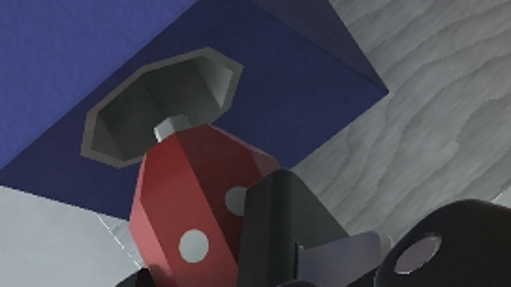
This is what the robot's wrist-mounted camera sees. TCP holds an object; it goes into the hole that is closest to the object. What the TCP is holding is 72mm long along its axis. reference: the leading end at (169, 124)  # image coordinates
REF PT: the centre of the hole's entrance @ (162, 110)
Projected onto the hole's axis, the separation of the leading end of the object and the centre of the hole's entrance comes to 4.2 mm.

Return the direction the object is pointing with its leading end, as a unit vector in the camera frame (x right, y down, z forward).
[-0.40, -0.86, 0.31]

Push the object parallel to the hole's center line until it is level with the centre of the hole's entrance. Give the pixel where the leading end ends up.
(157, 102)

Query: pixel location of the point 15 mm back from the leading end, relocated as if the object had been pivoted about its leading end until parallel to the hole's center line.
(215, 203)

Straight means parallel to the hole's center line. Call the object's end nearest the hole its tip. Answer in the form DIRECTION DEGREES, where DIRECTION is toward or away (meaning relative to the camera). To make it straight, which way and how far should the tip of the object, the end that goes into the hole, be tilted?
away 5.4

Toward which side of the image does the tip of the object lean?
Right

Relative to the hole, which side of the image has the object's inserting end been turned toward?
Right

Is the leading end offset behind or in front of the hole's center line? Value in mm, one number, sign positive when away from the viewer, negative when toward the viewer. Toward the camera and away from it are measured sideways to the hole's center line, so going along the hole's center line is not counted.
-2.9

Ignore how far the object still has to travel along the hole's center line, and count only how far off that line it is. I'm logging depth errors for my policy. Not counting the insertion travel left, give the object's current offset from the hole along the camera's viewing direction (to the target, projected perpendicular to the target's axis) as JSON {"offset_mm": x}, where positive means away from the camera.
{"offset_mm": -2.9}

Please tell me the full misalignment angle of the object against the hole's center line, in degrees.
6.9°
